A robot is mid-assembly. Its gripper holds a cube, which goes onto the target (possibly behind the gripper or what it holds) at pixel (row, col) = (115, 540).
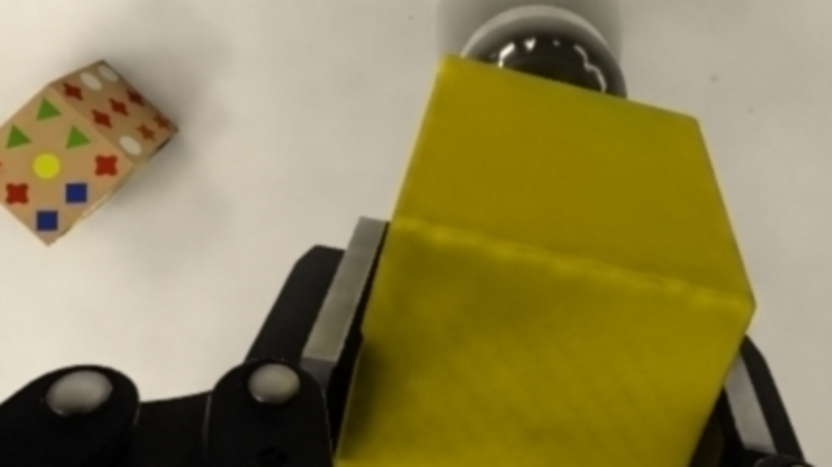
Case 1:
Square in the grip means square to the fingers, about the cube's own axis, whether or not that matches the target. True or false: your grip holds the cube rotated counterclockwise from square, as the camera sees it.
False

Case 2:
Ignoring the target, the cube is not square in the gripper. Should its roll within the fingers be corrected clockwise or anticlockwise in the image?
Anticlockwise

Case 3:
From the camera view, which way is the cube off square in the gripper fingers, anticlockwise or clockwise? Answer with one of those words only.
clockwise

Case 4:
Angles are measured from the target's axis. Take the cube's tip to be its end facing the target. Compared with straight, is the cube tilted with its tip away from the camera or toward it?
It's tilted with its tip toward the camera.

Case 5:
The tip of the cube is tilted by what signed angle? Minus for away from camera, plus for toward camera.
+13°

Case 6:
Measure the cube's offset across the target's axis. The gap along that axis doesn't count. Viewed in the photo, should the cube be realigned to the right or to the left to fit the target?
Right

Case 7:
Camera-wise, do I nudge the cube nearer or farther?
nearer

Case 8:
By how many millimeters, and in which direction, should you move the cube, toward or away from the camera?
6.7 mm toward the camera

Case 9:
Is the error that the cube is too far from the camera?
Yes

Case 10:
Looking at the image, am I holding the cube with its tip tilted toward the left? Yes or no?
No

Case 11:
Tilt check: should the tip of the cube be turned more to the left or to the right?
left

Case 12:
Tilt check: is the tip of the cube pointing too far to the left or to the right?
right
